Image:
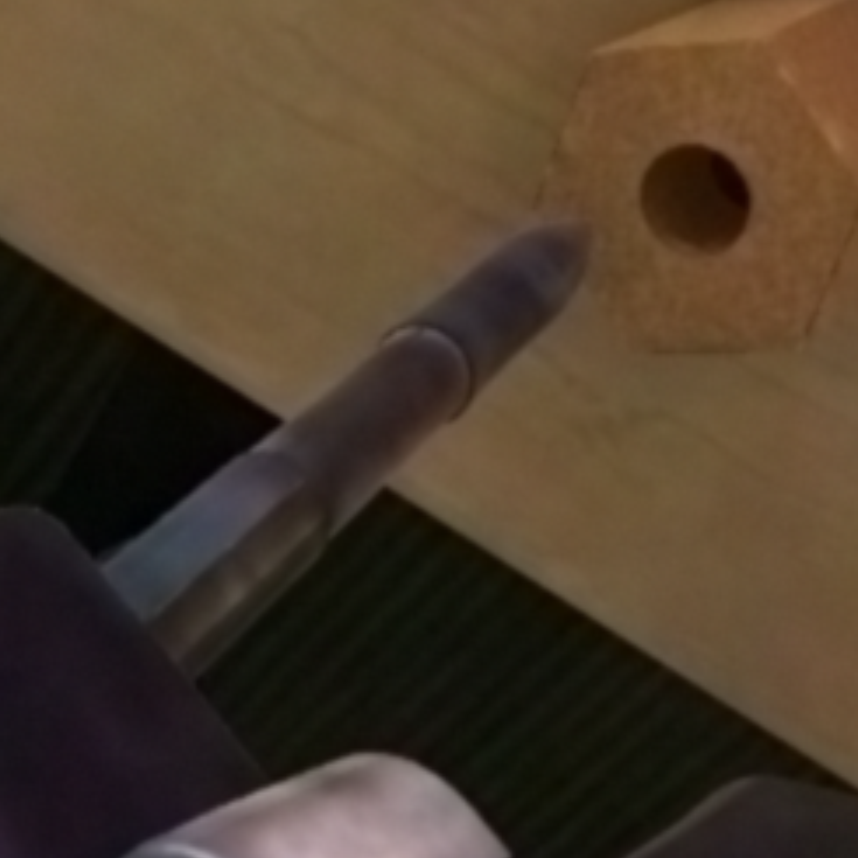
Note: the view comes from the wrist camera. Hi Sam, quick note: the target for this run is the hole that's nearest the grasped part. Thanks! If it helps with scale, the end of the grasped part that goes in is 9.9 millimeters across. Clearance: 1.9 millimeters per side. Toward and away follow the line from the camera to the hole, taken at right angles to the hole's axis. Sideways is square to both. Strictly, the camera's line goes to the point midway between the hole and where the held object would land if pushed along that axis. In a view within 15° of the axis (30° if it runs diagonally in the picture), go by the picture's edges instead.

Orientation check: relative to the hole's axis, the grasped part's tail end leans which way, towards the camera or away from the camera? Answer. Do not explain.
towards
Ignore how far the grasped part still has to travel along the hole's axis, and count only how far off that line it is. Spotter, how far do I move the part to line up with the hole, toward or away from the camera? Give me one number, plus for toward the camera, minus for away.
+5.3 mm
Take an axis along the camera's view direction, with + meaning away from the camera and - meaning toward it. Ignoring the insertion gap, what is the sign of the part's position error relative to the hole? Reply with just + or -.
+
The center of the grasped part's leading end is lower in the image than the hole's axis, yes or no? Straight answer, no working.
no
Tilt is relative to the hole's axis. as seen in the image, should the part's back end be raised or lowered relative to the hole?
it should be raised.
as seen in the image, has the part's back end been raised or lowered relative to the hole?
it's been lowered.
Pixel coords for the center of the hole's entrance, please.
x=694, y=201
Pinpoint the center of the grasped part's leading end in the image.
x=587, y=226
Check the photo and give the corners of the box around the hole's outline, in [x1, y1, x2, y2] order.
[640, 144, 749, 257]
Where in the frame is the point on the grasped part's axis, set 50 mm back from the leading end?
x=423, y=373
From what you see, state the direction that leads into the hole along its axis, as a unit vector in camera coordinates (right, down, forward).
[0.40, -0.20, 0.89]
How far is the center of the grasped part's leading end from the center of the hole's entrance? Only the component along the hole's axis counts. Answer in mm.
15.8 mm
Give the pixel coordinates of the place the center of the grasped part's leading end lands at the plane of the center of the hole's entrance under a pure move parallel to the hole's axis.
x=642, y=194
